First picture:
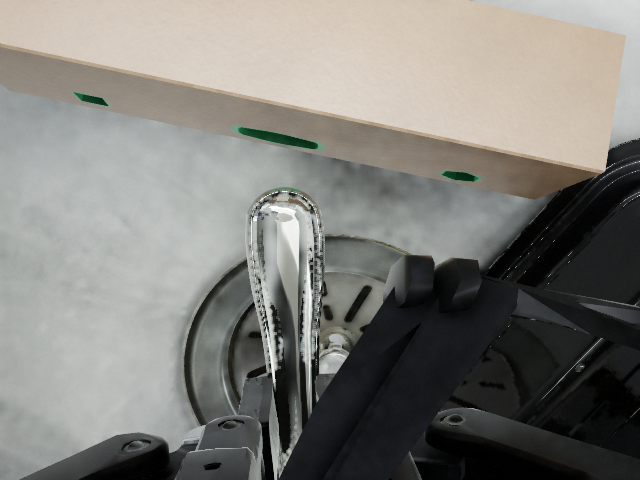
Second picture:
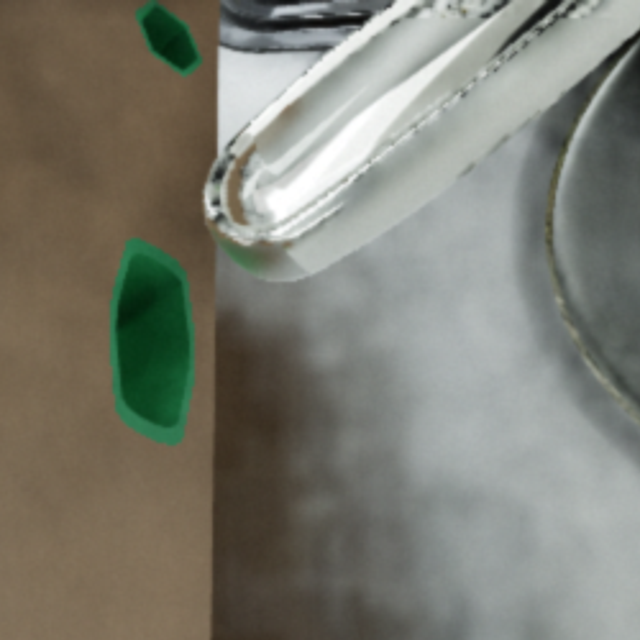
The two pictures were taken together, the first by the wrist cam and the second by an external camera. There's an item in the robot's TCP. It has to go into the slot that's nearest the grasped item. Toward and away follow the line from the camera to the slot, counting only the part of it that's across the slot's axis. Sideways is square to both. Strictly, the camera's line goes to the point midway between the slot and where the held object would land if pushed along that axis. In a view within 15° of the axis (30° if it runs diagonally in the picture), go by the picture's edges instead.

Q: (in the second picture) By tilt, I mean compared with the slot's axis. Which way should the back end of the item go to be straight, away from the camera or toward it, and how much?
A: Toward the camera, 17 degrees.
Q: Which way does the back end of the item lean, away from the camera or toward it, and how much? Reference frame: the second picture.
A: Away from the camera, 17 degrees.
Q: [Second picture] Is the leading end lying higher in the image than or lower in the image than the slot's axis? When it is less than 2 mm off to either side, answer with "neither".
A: Higher
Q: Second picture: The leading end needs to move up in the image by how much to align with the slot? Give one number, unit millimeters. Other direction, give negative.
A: -4.4
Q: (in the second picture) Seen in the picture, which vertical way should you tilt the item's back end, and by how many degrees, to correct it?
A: Down, 2°
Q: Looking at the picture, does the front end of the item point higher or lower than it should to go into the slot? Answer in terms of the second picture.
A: lower
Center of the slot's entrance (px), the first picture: (278, 138)
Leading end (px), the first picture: (282, 186)
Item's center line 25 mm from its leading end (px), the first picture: (287, 281)
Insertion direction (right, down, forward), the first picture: [0.19, -0.98, 0.10]
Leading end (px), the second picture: (220, 241)
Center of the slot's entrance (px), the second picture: (153, 337)
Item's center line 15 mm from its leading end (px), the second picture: (350, 142)
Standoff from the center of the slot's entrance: 13.0 mm
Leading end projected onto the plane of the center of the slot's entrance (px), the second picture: (137, 301)
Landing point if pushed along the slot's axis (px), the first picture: (292, 138)
